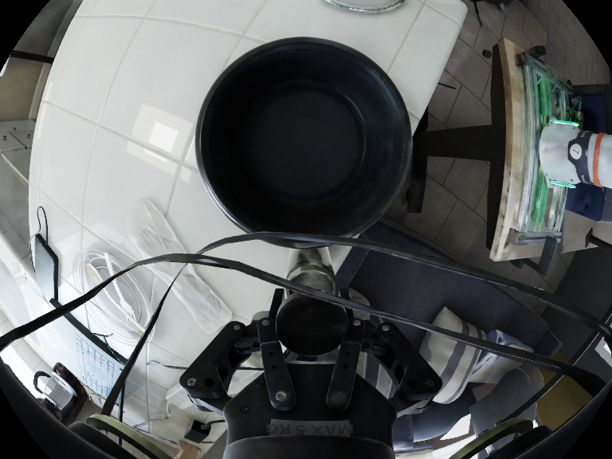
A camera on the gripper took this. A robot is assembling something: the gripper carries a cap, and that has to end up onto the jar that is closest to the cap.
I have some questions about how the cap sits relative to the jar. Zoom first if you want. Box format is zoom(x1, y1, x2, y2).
zoom(250, 230, 380, 360)
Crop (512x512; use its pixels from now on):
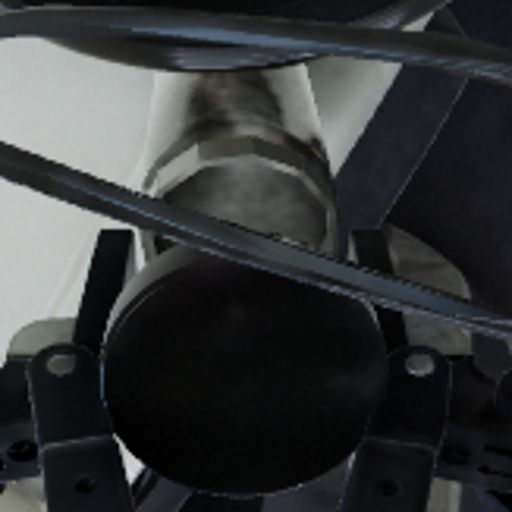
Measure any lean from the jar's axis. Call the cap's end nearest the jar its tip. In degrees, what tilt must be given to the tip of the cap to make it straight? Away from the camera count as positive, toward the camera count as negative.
-10°
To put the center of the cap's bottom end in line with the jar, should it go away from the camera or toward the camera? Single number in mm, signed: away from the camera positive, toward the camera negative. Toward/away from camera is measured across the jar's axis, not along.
-0.1
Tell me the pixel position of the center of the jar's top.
(239, 242)
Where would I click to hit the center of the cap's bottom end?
(242, 353)
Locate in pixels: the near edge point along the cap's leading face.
(237, 228)
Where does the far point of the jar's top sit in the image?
(243, 320)
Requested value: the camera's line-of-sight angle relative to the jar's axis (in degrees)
33 degrees
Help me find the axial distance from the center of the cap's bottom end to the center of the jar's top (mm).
33.3 mm
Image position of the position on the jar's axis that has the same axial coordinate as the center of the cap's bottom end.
(244, 353)
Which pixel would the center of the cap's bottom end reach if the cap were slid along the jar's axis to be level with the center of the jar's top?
(237, 242)
